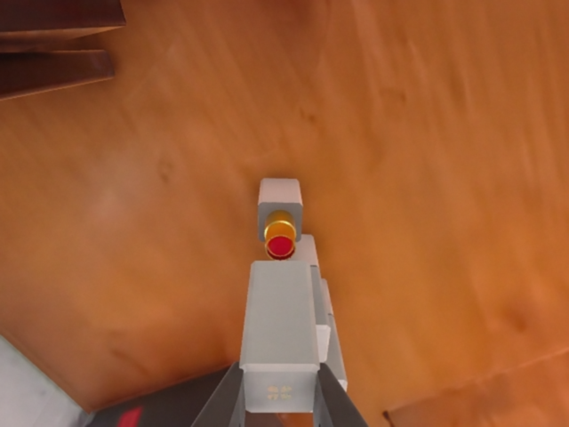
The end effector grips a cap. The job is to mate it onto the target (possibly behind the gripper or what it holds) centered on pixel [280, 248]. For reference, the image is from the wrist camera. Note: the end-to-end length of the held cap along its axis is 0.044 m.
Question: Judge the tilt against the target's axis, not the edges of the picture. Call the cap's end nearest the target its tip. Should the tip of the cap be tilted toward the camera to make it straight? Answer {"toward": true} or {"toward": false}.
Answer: {"toward": false}
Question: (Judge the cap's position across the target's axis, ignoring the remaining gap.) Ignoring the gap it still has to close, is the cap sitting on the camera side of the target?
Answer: No
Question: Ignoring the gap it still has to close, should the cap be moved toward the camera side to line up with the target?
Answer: Yes
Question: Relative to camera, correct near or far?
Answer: Near
